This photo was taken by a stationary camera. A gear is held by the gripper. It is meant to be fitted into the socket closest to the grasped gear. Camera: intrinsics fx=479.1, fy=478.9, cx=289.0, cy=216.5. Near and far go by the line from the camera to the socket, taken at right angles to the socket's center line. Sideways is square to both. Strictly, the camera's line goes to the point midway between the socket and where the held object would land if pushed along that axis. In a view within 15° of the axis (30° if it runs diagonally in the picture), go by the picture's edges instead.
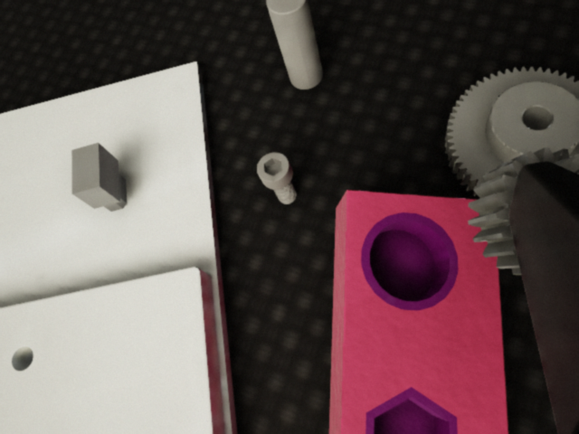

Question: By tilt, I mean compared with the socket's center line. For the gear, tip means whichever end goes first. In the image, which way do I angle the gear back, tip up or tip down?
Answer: Tip down

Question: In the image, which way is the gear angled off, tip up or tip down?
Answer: Tip up

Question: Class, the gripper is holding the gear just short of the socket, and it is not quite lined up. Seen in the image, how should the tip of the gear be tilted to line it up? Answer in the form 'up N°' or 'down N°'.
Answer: down 6.9°

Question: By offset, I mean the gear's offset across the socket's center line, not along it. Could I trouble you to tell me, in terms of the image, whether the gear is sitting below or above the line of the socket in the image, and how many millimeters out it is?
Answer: Below, 3.1 mm

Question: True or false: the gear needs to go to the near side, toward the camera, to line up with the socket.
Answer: True

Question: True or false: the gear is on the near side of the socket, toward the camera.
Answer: False
